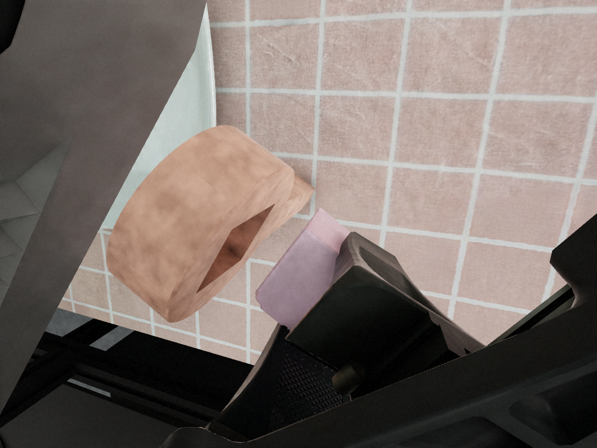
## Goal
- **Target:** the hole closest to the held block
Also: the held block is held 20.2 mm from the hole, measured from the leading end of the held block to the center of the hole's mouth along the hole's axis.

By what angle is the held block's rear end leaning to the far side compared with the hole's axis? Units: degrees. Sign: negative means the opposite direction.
7
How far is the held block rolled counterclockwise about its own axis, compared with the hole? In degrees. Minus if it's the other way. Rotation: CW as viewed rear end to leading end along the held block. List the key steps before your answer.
Across its leading end, its midline runs from (261, 282) to (314, 214)
Matched to the hole, that would run from (264, 279) to (313, 217)
So it's rolled about 10° clockwise
=> -10
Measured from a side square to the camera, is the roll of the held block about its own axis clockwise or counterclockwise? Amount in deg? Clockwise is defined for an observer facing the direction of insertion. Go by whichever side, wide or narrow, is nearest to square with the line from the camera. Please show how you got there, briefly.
Across its leading end, its midline runs from (261, 282) to (314, 214)
Square to the camera, that would run from (259, 286) to (315, 214)
So it's rolled about 20° counterclockwise
=> 20° counterclockwise
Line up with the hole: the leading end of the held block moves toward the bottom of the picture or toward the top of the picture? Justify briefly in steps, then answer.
Leading end at (287, 249), hole at (237, 246)
Gap along the axis ≈ 20.2 mm
Pushed straight in, it lands at (247, 218)
Its miss has a component of 27.5 px toward the top of the picture
Scale that way ≈ 2.42 px/mm
Offset = 27.5 / 2.42 = 11.4 mm
=> down
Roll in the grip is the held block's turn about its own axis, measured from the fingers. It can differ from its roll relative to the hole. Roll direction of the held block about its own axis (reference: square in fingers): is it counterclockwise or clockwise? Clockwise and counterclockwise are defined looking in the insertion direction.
clockwise
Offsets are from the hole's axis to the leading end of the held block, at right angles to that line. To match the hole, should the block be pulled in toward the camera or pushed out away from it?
Pushed out
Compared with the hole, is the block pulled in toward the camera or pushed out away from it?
Pulled in
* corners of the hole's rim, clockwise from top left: (233, 226), (275, 203), (240, 261), (195, 294)
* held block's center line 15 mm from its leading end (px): (317, 273)
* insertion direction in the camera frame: [-0.79, -0.60, 0.13]
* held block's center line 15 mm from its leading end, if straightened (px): (318, 273)
